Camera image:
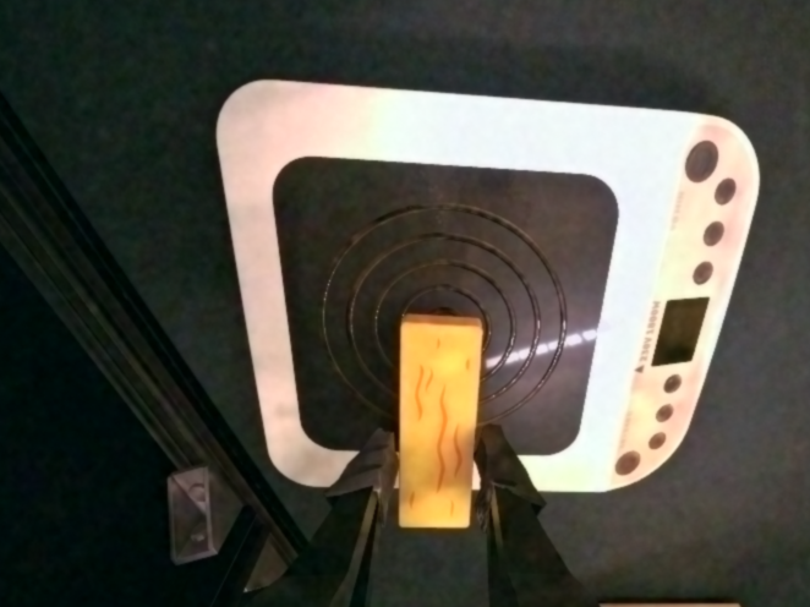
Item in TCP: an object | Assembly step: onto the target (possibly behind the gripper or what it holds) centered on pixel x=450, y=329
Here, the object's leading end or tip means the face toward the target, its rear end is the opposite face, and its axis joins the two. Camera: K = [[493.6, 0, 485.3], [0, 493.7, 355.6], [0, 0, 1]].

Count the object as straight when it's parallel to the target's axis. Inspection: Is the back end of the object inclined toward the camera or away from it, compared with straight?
The back end is inclined 8° toward the camera.
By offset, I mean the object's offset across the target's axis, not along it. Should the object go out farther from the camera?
No
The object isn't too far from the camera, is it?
Yes, it is.
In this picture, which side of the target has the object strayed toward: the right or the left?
It has strayed toward the left.
